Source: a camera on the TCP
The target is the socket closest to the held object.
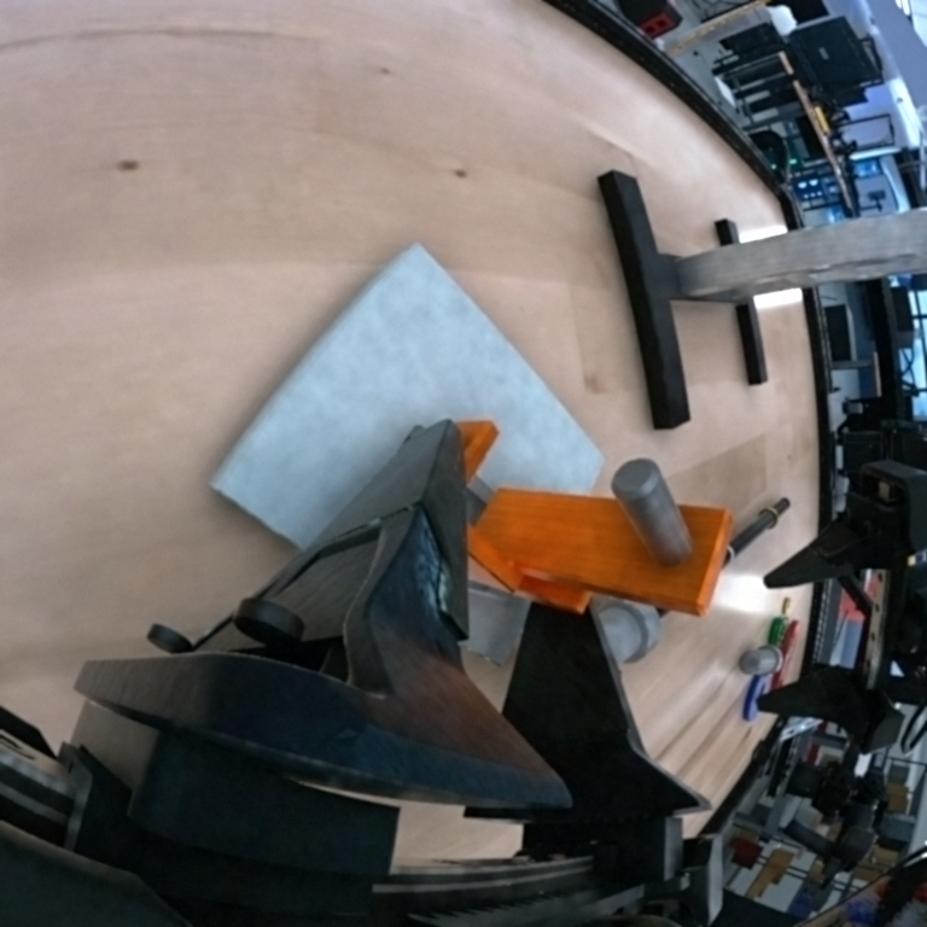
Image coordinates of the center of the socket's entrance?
[462, 529]
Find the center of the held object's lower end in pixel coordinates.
[474, 524]
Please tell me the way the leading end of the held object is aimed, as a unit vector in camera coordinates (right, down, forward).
[-0.65, -0.04, 0.76]
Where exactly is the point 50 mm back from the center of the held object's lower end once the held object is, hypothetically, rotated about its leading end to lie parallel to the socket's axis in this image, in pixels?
[647, 555]
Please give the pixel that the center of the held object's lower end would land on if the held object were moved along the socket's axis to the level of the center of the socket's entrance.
[462, 522]
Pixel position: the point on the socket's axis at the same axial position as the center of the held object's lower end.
[474, 532]
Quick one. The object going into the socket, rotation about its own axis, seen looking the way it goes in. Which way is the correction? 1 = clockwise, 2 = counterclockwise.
2
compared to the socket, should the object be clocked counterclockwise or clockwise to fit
counterclockwise
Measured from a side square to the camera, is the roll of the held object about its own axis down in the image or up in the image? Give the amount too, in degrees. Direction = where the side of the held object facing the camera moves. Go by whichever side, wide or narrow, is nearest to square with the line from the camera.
Up, 25°
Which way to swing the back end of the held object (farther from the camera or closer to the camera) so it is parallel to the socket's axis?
Closer
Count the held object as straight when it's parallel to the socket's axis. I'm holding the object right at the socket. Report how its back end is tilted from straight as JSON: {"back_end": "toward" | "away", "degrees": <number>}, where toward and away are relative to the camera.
{"back_end": "away", "degrees": 5}
